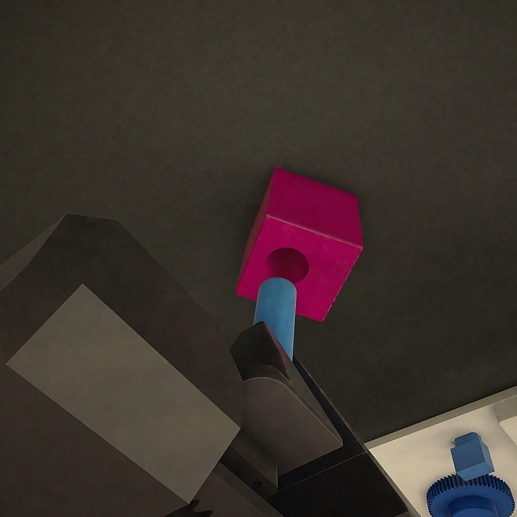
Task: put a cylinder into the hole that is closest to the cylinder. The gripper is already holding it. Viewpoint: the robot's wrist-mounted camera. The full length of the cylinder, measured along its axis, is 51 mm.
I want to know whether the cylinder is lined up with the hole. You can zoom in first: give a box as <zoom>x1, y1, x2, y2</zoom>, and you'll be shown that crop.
<zoom>200, 180, 360, 340</zoom>
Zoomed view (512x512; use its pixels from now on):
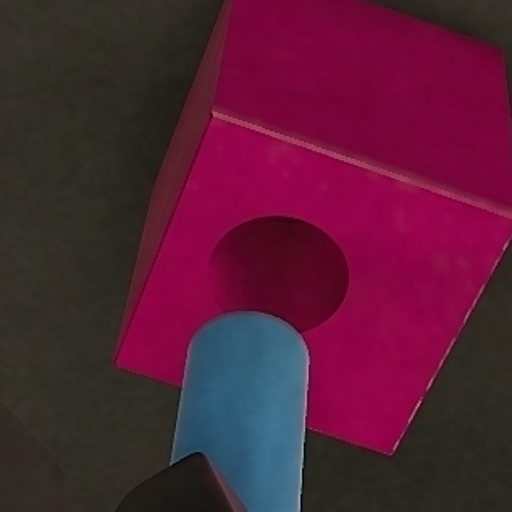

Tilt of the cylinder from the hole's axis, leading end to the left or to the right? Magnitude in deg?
0 deg
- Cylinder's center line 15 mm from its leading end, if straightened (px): x=239, y=431

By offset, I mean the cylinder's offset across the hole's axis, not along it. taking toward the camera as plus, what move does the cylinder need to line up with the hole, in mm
-3 mm

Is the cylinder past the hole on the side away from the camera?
No

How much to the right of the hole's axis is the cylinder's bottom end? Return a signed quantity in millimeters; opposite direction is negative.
-3

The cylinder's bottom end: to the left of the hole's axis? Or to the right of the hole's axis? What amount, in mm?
3 mm left
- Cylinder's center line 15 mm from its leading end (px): x=240, y=433

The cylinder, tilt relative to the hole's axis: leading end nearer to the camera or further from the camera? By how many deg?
1 deg nearer

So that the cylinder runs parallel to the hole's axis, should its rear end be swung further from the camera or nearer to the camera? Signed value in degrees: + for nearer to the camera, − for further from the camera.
1
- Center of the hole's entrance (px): x=277, y=277
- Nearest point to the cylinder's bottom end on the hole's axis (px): x=267, y=374
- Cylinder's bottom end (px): x=248, y=356
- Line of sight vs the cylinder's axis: 39 deg
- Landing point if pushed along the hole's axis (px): x=260, y=260
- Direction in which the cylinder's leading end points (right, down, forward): [0.10, -0.58, 0.81]
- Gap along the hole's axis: 22 mm
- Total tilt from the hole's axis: 1 deg
